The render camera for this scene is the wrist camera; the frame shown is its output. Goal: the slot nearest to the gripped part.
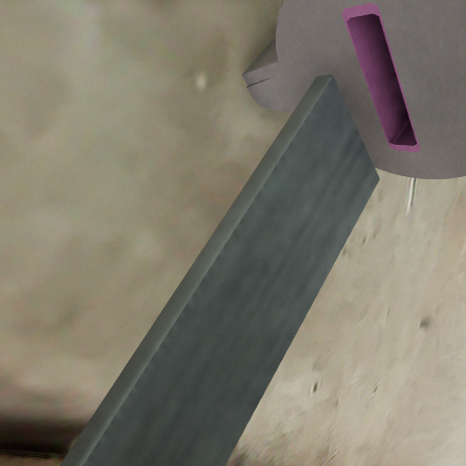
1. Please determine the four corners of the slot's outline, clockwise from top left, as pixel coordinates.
(345, 18), (377, 12), (417, 146), (389, 144)
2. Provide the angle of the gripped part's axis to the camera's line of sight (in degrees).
52
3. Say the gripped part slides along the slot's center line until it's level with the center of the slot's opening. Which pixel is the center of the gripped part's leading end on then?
(380, 93)
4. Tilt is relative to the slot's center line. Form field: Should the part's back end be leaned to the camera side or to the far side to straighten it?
The back end should be leaned 2° to the far side.
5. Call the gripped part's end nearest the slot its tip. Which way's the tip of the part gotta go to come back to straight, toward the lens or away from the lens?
Toward
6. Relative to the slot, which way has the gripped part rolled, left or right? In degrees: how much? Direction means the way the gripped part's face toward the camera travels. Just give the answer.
1 degree left
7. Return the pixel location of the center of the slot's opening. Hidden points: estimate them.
(384, 88)
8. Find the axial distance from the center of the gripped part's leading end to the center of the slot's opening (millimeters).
9.5
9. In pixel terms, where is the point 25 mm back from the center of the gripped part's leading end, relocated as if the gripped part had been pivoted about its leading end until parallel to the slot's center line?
(267, 244)
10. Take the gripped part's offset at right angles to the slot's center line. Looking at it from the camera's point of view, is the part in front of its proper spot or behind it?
behind
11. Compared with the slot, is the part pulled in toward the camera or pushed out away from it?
Pushed out
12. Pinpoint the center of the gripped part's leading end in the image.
(351, 131)
